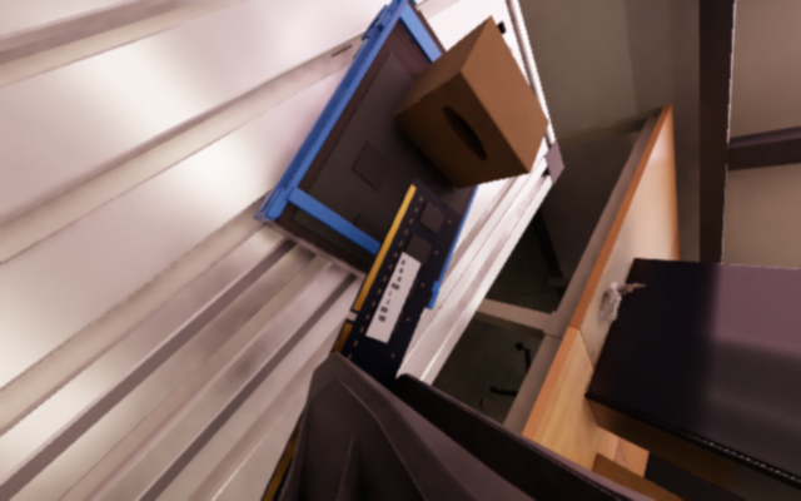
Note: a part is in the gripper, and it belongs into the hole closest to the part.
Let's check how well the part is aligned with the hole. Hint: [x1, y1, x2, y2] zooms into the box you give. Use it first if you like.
[180, 0, 640, 460]
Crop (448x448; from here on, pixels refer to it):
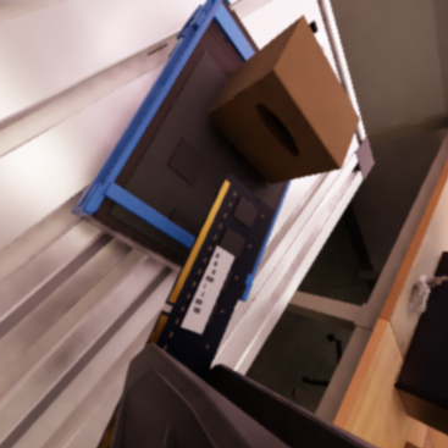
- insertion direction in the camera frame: [0.43, -0.86, 0.28]
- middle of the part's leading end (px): x=252, y=193
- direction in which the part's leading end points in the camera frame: [0.40, -0.89, 0.21]
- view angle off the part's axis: 64.8°
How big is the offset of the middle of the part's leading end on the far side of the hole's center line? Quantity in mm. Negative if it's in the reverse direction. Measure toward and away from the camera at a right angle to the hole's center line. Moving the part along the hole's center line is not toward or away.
-7.9
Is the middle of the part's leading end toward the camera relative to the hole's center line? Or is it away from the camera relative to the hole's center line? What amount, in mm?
toward, 7.9 mm
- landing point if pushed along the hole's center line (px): x=286, y=121
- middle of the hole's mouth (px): x=279, y=131
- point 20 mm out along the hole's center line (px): x=264, y=162
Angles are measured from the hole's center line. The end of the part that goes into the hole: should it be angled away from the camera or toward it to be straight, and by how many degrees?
Away from the camera, 4.7°
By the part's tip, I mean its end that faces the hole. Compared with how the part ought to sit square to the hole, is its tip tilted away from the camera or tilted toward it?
Toward it
